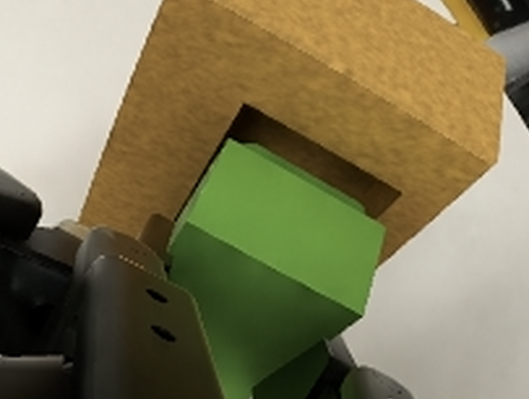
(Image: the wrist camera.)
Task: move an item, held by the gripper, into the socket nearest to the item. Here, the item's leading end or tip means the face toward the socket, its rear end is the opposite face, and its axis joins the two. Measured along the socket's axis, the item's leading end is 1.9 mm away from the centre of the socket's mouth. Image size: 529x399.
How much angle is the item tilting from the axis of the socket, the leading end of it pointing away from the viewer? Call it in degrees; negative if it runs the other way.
0
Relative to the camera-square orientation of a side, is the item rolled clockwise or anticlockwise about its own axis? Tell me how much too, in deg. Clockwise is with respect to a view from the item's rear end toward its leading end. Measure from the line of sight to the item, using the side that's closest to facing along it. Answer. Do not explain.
10° clockwise
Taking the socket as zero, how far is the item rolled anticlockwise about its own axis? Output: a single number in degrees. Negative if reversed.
0
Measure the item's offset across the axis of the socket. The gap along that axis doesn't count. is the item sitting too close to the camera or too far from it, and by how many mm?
too far from the camera, 1.8 mm
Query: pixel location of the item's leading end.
(247, 247)
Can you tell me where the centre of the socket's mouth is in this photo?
(254, 236)
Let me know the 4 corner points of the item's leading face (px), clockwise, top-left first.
(245, 135), (372, 208), (249, 325), (154, 275)
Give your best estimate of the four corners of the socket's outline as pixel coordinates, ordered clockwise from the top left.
(244, 102), (403, 193), (262, 328), (146, 268)
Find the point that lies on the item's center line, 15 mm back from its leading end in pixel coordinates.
(224, 304)
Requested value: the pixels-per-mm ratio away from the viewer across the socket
2.8
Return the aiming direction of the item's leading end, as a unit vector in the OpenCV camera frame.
[0.29, -0.72, 0.63]
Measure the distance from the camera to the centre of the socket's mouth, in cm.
14.6 cm
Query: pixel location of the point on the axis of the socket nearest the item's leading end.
(252, 243)
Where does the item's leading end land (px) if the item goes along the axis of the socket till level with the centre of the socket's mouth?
(250, 240)
